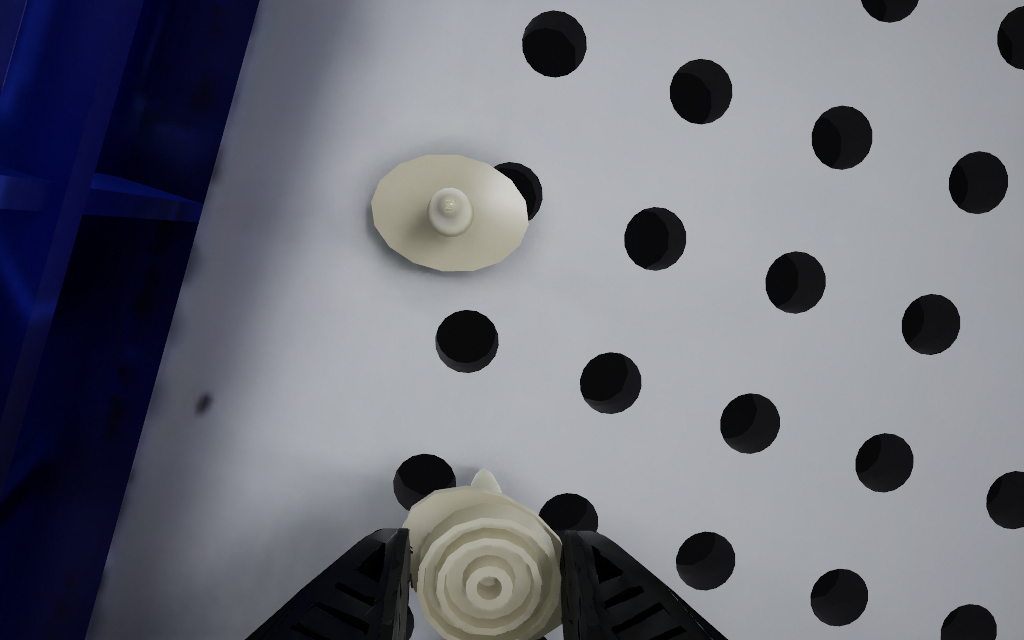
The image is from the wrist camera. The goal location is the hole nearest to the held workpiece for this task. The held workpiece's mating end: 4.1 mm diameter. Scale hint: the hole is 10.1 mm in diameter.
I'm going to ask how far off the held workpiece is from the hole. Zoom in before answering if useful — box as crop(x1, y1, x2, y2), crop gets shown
crop(340, 290, 630, 580)
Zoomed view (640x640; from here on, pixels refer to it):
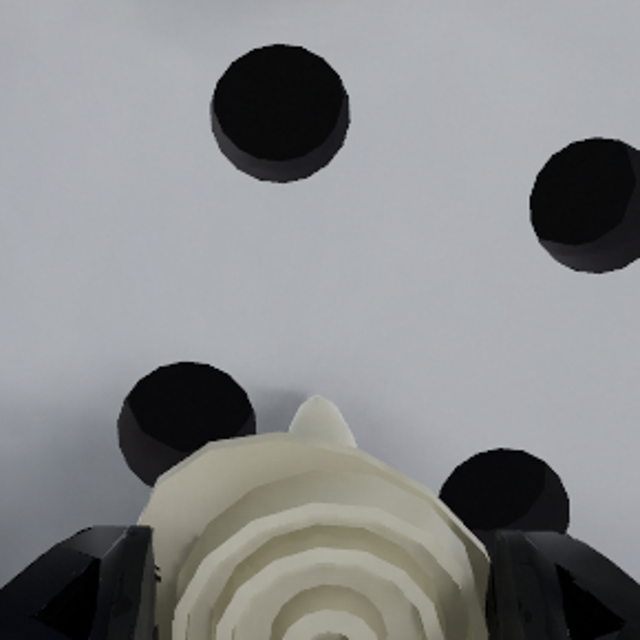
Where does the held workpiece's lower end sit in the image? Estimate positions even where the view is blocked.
[316, 393]
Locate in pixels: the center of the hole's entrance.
[187, 429]
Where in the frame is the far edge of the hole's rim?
[187, 497]
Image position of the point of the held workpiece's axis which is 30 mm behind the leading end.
[325, 582]
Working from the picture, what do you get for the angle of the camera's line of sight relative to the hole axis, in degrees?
16°
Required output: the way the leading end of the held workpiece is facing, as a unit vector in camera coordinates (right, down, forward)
[-0.05, -0.19, 0.98]
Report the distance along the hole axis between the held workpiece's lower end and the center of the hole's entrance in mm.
2 mm
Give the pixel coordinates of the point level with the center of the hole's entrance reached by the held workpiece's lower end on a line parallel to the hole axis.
[315, 385]
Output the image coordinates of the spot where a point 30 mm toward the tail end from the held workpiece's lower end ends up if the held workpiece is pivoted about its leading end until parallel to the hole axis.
[335, 535]
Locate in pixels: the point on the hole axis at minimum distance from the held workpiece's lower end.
[186, 438]
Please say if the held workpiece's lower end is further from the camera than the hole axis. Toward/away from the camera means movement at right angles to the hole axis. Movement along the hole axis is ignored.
no
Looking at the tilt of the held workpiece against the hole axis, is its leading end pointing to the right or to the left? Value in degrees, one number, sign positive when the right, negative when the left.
+1
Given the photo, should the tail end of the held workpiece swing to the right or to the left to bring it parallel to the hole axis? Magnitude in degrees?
right, 1°
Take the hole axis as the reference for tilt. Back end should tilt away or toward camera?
toward
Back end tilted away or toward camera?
away
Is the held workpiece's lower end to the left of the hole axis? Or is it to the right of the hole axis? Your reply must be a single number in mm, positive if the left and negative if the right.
-9
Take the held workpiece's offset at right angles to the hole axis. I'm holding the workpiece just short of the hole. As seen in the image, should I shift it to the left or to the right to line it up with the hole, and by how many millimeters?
To the left, 9 mm
